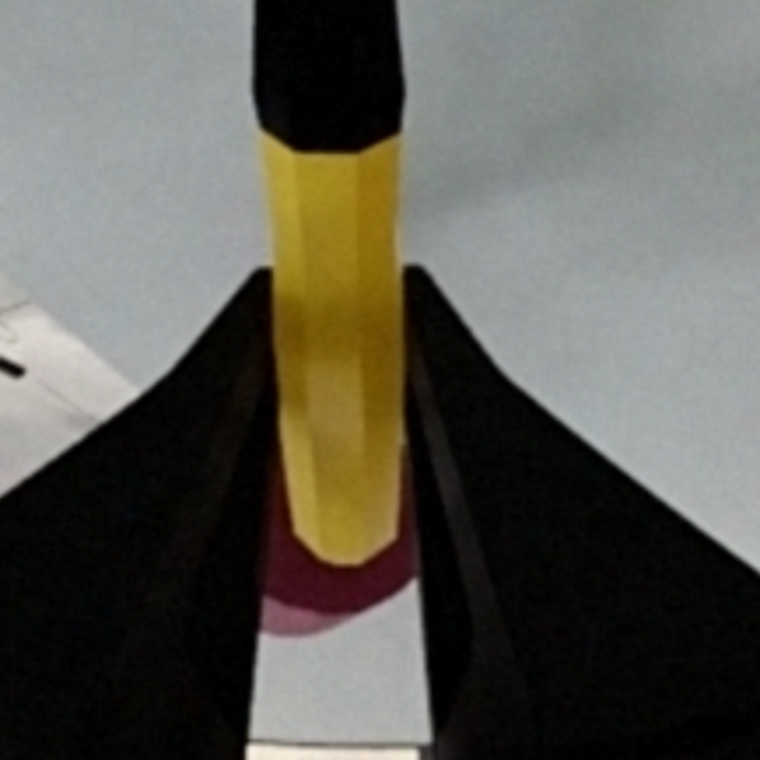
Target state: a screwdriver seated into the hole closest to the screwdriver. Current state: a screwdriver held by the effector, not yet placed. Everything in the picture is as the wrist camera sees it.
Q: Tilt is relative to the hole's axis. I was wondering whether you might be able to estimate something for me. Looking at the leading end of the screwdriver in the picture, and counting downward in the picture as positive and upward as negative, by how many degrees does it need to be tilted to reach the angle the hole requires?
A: -14°
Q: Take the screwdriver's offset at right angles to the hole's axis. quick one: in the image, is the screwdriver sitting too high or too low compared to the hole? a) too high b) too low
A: b
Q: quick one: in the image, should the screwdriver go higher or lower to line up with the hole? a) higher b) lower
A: a
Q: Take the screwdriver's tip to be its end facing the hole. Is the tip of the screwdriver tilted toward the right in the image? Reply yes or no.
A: yes
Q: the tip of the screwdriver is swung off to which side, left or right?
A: right
